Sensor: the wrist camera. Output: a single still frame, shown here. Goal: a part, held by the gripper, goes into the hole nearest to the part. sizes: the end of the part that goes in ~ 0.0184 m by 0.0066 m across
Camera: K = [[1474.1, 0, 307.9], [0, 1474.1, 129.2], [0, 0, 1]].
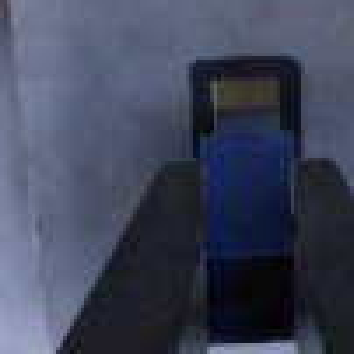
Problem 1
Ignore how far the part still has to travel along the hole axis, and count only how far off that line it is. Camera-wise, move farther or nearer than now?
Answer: Nearer
